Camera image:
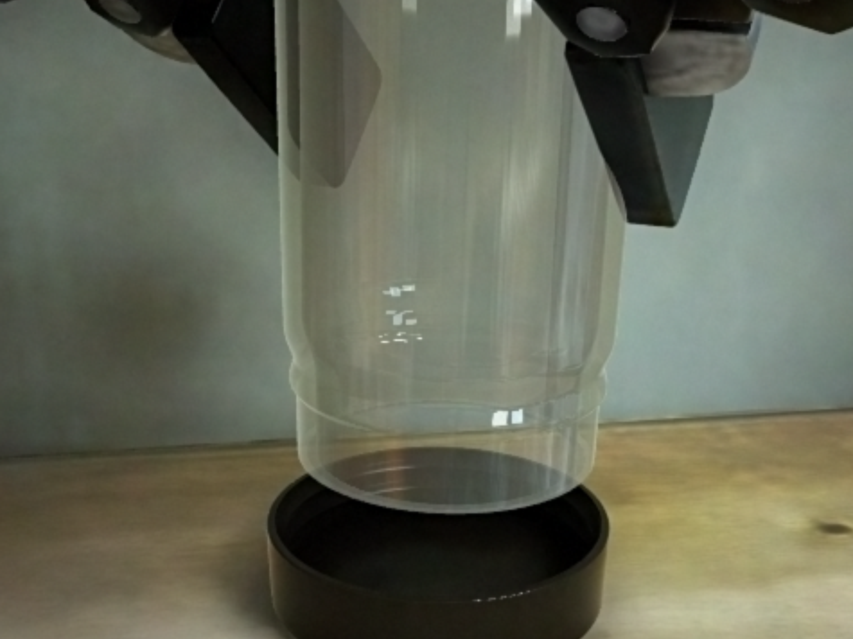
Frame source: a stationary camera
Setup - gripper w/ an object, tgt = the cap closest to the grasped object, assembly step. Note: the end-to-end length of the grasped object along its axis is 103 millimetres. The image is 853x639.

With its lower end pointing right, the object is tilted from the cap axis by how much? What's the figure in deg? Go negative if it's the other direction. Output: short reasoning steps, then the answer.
Lower end at (446, 448)
50 mm back along its center line: (457, 105)
If it were straight, that would be at (453, 105)
The difference has a component of 4.6 px right
At about 7.46 px/mm, that's 4.6 / 7.46 = 0.6 mm
Its back end leans asin(0.6 / 50) = 1° that way, so its lower end points left
So: -1
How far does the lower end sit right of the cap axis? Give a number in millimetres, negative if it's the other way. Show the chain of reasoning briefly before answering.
Lower end at (446, 448), cap at (438, 511)
Gap along the axis ≈ 7.7 mm
Pushed straight in, it lands at (445, 494)
Its miss has a component of 6.4 px right
Scale that way ≈ 6.6 px/mm
Offset = 6.4 / 6.6 = 1.0 mm
So: 1.0
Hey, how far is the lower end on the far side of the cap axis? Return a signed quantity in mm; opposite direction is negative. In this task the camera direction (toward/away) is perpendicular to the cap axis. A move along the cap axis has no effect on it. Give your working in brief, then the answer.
Lower end at (446, 448), cap at (438, 511)
Gap along the axis ≈ 7.7 mm
Pushed straight in, it lands at (445, 494)
Its miss has a component of 17.6 px away from the camera
Scale that way ≈ 2.9 px/mm
Offset = 17.6 / 2.9 = 6.1 mm
So: 6.1
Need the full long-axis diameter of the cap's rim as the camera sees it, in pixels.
327
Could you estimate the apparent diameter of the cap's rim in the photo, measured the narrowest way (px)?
149
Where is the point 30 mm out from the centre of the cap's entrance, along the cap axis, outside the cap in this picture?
(442, 317)
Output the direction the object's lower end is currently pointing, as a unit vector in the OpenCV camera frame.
[-0.03, 0.93, 0.36]
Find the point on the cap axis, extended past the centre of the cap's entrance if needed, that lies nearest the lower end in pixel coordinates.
(439, 464)
